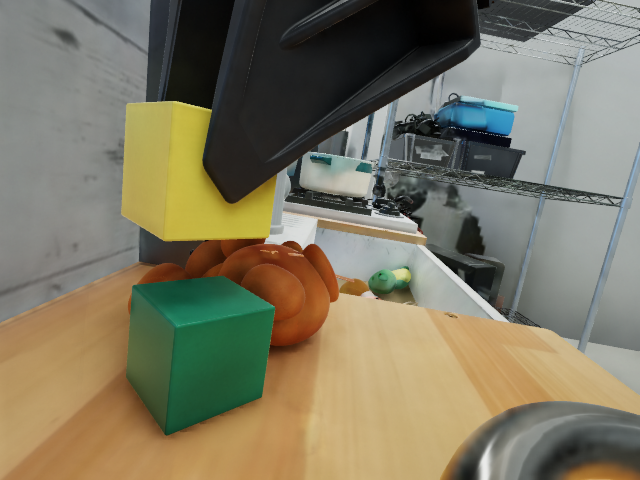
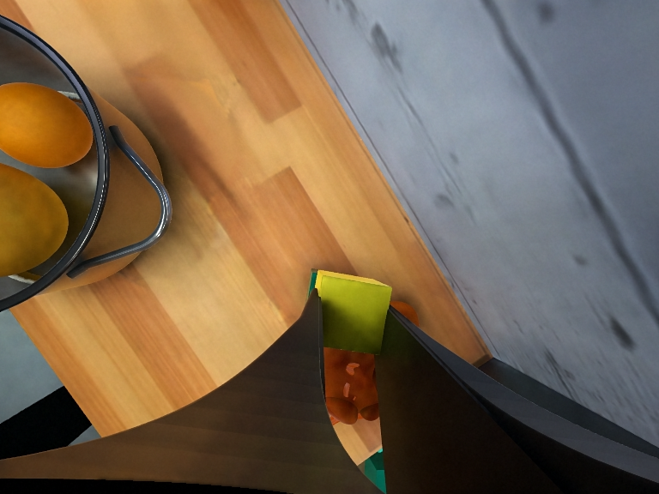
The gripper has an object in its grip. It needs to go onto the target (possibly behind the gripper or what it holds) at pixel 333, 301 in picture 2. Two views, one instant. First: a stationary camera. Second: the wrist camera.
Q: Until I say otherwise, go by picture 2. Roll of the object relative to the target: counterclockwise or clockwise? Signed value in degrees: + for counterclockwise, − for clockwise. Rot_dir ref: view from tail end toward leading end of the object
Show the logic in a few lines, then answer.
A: Across its leading end, its midline runs from [336, 329] to [346, 274]
Matched to the target, that would run from [336, 329] to [345, 274]
So it's rolled about 1° clockwise
So: -1

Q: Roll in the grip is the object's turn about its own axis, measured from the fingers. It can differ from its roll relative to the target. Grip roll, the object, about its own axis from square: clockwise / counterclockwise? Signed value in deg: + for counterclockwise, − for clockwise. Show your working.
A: Across its leading end, its midline runs from [336, 329] to [346, 274]
Square in the fingers, that would run from [335, 329] to [346, 274]
So it's rolled about 1° counterclockwise
So: 1

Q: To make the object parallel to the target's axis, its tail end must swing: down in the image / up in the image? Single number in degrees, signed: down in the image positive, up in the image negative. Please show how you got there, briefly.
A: Leading end at [341, 301]
20 mm back along its center line: [348, 310]
If it were straight, that would be at [347, 311]
The difference has a component of 0.5 px up in the image
At about 2.29 px/mm, that's 0.5 / 2.29 = 0.2 mm
Its tail end leans asin(0.2 / 20) = 1° that way, so its leading end points down in the image
So: 1

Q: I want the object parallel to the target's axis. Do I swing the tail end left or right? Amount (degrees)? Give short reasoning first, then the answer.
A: Leading end at [341, 301]
20 mm back along its center line: [348, 310]
If it were straight, that would be at [347, 311]
The difference has a component of 0.4 px right
At about 2.27 px/mm, that's 0.4 / 2.27 = 0.2 mm
Its tail end leans asin(0.2 / 20) = 1° that way, so its leading end points left
So: left, 1 deg

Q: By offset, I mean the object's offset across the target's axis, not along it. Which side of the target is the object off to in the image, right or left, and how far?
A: Right, 2.1 mm

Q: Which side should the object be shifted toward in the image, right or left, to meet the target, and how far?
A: Left, 2.1 mm

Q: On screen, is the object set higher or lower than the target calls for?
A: higher

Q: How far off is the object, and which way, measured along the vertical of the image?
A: 3.8 mm toward the top
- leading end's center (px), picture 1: [195, 227]
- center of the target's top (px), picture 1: [204, 295]
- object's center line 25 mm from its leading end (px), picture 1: [203, 131]
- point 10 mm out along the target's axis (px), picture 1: [208, 261]
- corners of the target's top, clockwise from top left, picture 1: [130, 284], [223, 274], [277, 306], [175, 326]
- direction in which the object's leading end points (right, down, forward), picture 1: [-0.15, 0.97, 0.19]
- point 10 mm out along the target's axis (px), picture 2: [335, 305]
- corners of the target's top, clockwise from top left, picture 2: [312, 272], [361, 280], [353, 330], [303, 323]
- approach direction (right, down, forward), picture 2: [-0.10, -0.01, 1.00]
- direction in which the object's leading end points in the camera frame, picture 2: [-0.10, 0.00, 0.99]
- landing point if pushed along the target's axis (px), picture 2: [336, 294]
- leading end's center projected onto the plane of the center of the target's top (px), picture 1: [188, 295]
